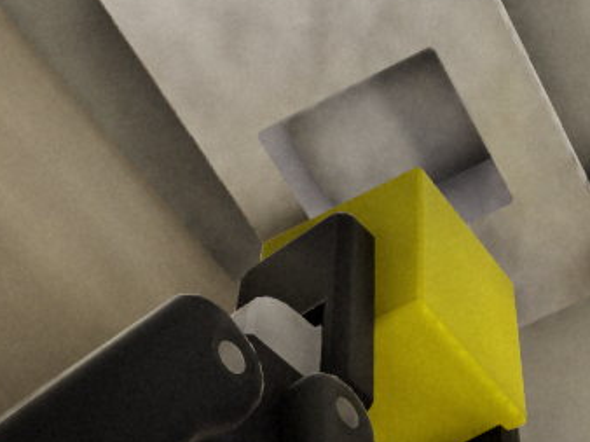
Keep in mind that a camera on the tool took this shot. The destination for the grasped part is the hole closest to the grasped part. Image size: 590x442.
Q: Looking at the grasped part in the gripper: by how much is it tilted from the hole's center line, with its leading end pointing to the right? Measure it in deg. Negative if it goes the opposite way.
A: +5
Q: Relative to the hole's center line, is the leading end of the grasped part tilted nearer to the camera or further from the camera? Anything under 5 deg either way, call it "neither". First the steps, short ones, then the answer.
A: If it were straight, the grasped part would be seen about 32° from end-on
It's seen about 43° from end-on
Its back end leans 43 - 32 = 11° further from the camera, so its leading end points nearer to the camera
Answer: Nearer
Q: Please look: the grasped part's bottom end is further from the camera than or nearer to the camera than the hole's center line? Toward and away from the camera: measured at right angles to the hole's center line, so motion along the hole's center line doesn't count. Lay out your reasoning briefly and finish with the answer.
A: Leading end at [389, 262], hole at [388, 168]
Gap along the axis ≈ 7.4 mm
Pushed straight in, it lands at [387, 239]
Its miss has a component of 70.5 px further from the camera
Scale that way ≈ 5.26 px/mm
Offset = 70.5 / 5.26 = 13.4 mm
Answer: Further
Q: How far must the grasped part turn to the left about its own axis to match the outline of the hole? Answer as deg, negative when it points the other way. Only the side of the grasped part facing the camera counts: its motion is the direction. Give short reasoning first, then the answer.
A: Across its leading end, its midline runs from [314, 297] to [469, 225]
Matched to the hole, that would run from [309, 292] to [473, 231]
So it's rolled about 6° to the left
Answer: -6
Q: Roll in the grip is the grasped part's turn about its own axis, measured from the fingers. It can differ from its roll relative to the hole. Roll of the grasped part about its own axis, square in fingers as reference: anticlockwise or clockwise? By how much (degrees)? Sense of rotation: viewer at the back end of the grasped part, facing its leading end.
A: Clockwise, 6 deg
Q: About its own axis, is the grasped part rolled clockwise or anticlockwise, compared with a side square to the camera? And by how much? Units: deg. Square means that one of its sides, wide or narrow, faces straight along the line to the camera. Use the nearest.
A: Anticlockwise, 34 deg
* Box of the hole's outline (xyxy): [254, 45, 515, 279]
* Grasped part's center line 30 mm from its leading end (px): [387, 404]
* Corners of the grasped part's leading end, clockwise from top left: [259, 241], [419, 161], [515, 282], [364, 349]
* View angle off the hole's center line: 27 deg
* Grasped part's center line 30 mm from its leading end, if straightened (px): [401, 374]
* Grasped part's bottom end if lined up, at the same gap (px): [390, 189]
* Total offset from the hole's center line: 13.5 mm
